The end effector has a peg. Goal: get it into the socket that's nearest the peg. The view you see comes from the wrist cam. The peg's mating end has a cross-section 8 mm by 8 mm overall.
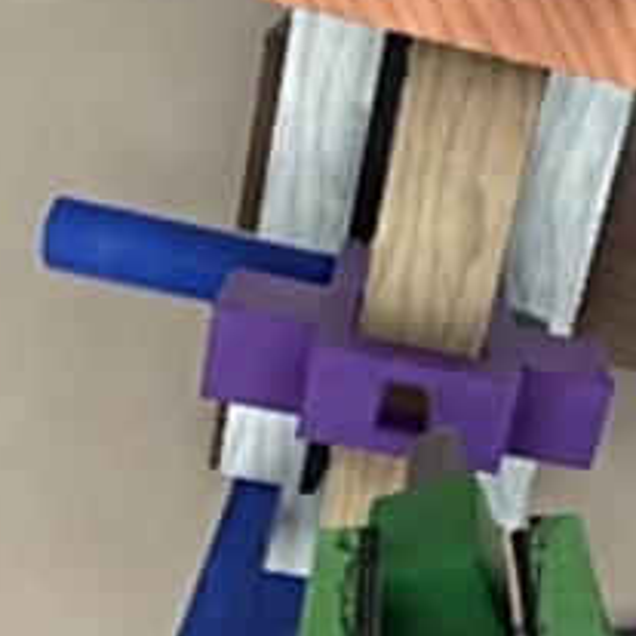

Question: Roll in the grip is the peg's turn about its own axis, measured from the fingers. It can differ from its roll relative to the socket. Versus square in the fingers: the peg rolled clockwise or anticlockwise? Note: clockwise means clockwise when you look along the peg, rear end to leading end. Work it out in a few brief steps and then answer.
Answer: Across its leading end, its midline runs from (422, 449) to (457, 439)
Square in the fingers, that would run from (421, 444) to (458, 444)
So it's rolled about 17° anticlockwise
=> anticlockwise
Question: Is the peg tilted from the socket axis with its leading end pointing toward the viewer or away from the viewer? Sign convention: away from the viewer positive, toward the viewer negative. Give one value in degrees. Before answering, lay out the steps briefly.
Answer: If it were straight, the peg would be seen about 25° from end-on
It's seen about 25° from end-on
Its rear end leans 25 - 25 = 0°
=> 0
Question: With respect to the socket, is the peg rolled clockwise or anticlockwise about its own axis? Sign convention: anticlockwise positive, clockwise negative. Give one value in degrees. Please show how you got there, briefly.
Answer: Across its leading end, its midline runs from (422, 449) to (457, 439)
Matched to the socket, that would run from (421, 441) to (458, 447)
So it's rolled about 30° anticlockwise
=> 30
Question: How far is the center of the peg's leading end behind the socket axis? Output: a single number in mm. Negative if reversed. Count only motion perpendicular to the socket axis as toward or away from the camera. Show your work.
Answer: Leading end at (440, 444), socket at (407, 411)
Gap along the axis ≈ 16.9 mm
Pushed straight in, it lands at (441, 402)
Its miss has a component of 10.7 px toward the viewer
Scale that way ≈ 5.33 px/mm
Offset = 10.7 / 5.33 = 2.0 mm
=> -2.0
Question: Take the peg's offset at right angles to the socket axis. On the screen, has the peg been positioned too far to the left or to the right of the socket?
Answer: It has been positioned too far to the right.
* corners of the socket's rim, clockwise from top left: (385, 381), (439, 392), (428, 440), (375, 430)
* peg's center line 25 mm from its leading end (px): (438, 518)
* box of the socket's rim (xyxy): [375, 381, 439, 440]
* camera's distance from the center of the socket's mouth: 21.2 cm
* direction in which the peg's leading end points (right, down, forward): [-0.07, -0.38, 0.92]
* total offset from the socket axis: 6.0 mm
